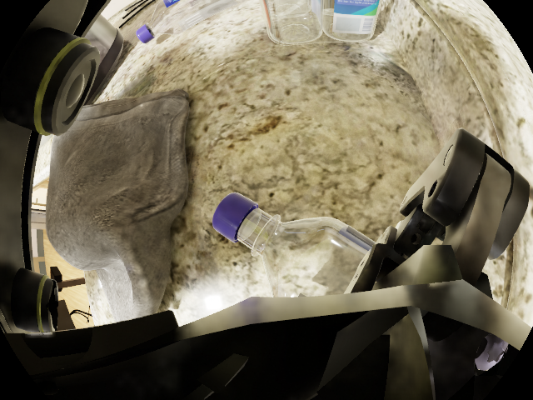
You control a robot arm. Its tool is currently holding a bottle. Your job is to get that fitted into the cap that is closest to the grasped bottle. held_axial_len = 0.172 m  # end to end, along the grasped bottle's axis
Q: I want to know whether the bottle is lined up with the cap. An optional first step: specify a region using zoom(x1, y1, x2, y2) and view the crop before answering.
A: zoom(210, 160, 370, 320)
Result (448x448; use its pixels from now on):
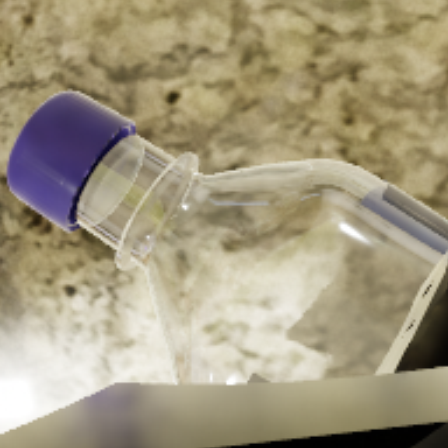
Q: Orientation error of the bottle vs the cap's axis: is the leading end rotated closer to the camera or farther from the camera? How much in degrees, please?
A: Farther, 7°
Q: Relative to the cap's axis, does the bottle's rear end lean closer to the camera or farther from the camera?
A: Closer
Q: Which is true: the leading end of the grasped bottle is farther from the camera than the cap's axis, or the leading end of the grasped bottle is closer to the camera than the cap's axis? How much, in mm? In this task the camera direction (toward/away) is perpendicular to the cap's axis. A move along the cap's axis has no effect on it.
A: Hard to tell from this view: somewhere between 4.0 mm closer and 7.0 mm farther. A closer look or another angle would help.
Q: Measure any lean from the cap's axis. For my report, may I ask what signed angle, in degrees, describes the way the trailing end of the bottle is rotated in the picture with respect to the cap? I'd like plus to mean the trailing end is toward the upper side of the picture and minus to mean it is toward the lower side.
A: -2°
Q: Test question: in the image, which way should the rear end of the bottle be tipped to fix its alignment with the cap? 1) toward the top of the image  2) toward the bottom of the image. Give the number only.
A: 1
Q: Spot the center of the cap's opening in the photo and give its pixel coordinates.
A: (102, 178)
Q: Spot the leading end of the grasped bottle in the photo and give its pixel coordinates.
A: (109, 180)
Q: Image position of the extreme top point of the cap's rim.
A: (133, 127)
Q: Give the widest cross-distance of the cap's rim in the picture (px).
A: 119 px
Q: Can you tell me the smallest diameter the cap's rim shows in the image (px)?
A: 27 px
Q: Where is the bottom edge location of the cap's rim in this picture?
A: (71, 229)
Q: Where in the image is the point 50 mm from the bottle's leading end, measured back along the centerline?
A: (291, 295)
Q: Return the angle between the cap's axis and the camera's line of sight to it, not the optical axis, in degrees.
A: 77°
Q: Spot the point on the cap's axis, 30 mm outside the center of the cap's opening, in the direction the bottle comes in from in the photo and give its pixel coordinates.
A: (209, 241)
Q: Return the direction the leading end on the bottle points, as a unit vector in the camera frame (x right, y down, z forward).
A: [-0.82, -0.48, 0.32]
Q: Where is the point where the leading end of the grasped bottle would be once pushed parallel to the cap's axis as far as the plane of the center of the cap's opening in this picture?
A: (101, 175)
